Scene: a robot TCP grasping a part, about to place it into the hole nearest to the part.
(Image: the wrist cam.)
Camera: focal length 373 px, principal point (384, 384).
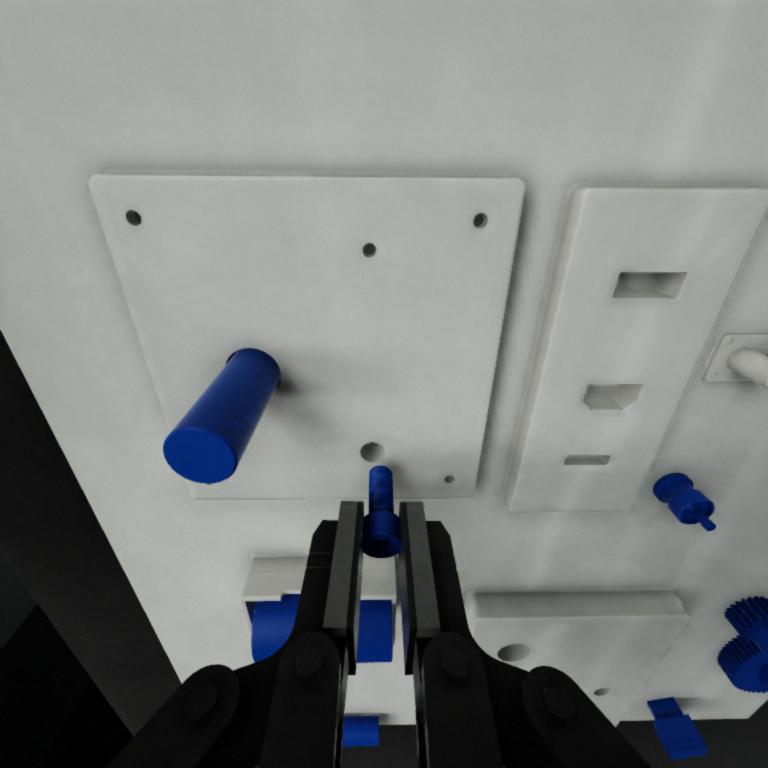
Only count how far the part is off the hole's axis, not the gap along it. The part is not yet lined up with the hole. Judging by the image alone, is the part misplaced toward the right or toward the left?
Toward the right
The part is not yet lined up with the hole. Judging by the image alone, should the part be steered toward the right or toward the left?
Toward the left
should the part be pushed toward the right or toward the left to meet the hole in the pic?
toward the left
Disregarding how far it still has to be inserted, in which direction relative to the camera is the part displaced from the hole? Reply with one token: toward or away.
away
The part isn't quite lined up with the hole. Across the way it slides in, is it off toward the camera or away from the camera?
away
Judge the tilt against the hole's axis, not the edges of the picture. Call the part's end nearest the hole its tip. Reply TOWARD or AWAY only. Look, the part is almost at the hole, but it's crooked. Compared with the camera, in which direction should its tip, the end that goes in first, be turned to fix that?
AWAY
